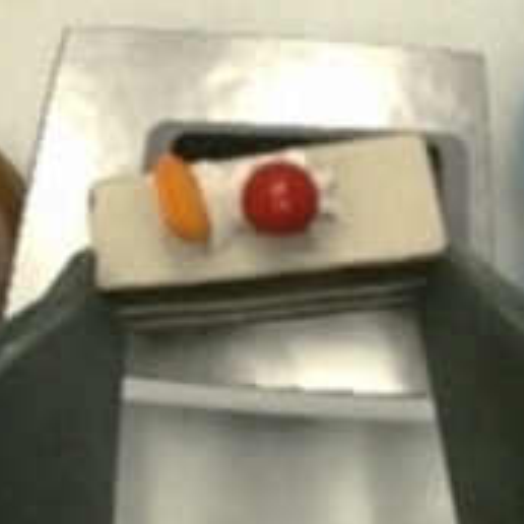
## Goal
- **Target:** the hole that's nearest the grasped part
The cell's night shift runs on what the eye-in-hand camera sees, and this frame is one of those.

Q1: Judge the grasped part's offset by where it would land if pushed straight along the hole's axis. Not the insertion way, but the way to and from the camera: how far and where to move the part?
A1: 22.5 mm farther from the camera
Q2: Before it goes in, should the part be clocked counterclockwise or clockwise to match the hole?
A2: clockwise
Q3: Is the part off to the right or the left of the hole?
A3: It's off to the left.
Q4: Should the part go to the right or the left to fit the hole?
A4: It should go to the right.
